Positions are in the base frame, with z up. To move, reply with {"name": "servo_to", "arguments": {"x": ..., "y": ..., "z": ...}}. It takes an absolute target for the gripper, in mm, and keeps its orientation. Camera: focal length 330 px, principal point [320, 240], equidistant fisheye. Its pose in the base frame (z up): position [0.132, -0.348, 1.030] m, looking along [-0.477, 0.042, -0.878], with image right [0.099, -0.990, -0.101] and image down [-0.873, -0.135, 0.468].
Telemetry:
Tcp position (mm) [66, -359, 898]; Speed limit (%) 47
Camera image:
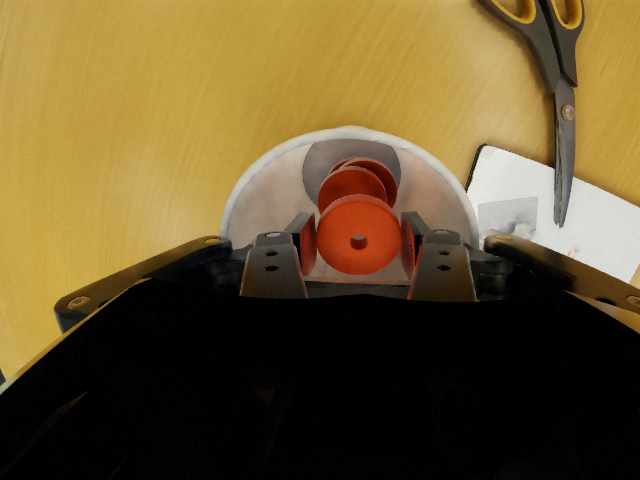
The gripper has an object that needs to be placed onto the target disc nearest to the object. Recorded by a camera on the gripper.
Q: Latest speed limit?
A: 47%

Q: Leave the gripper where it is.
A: {"name": "servo_to", "arguments": {"x": 66, "y": -359, "z": 898}}

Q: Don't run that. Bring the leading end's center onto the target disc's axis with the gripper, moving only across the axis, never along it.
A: {"name": "servo_to", "arguments": {"x": 67, "y": -356, "z": 898}}
